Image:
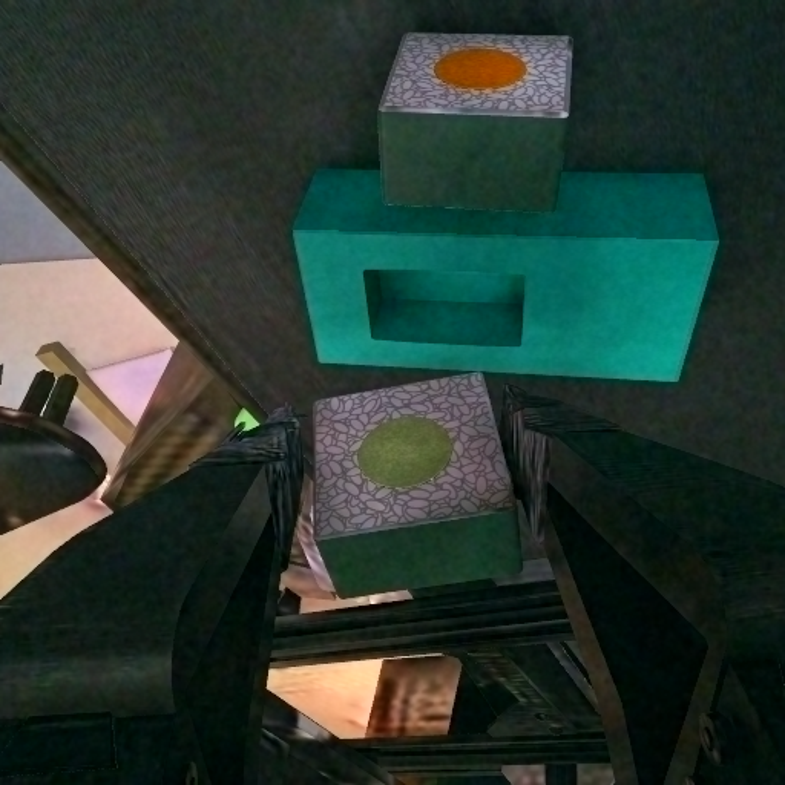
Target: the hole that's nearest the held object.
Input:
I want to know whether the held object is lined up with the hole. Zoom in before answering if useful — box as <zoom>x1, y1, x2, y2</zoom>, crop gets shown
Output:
<zoom>140, 130, 610, 600</zoom>
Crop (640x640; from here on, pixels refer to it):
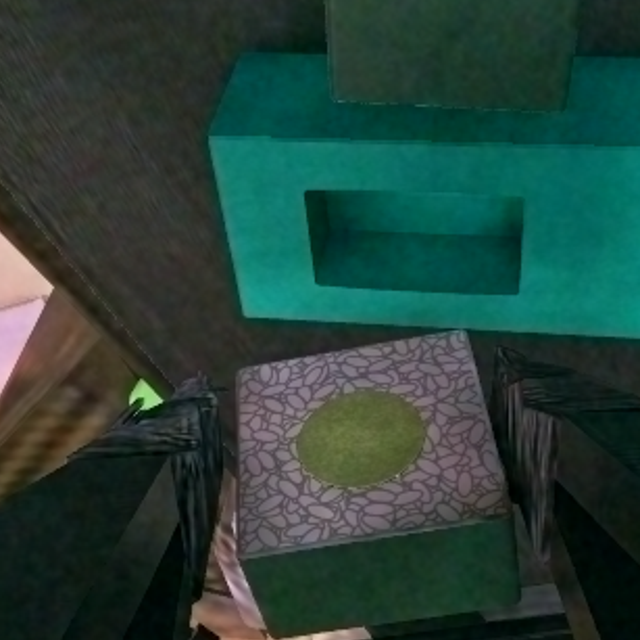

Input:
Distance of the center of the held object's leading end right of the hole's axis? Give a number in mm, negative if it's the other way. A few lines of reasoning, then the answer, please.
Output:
Leading end at (360, 391), hole at (414, 244)
Gap along the axis ≈ 34.6 mm
Pushed straight in, it lands at (386, 251)
Its miss has a component of 26.2 px left
Scale that way ≈ 5.42 px/mm
Offset = 26.2 / 5.42 = 4.8 mm
So: -4.8

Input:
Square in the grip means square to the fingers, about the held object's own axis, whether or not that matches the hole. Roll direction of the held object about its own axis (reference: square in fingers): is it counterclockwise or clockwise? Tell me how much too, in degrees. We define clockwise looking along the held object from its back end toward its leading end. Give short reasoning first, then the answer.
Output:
Across its leading end, its midline runs from (250, 410) to (472, 372)
Square in the fingers, that would run from (248, 399) to (472, 383)
So it's rolled about 8° counterclockwise
So: Counterclockwise, 8 deg

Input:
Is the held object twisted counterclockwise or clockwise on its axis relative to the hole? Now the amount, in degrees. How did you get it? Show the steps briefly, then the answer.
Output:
Across its leading end, its midline runs from (250, 410) to (472, 372)
Matched to the hole, that would run from (248, 402) to (472, 380)
So it's rolled about 6° counterclockwise
So: Counterclockwise, 6 deg

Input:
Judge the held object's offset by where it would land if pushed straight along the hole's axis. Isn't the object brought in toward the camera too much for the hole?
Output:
No

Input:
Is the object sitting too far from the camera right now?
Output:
Yes

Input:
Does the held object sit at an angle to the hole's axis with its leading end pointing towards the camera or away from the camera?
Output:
Away

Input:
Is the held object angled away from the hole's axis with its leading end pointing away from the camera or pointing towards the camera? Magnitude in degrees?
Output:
Away, 5 deg

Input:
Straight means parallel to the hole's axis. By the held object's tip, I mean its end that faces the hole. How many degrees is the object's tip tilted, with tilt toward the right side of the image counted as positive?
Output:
-12°
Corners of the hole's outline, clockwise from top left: (302, 187), (526, 195), (519, 296), (315, 286)
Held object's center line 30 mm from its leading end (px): (377, 542)
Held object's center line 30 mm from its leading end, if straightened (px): (331, 549)
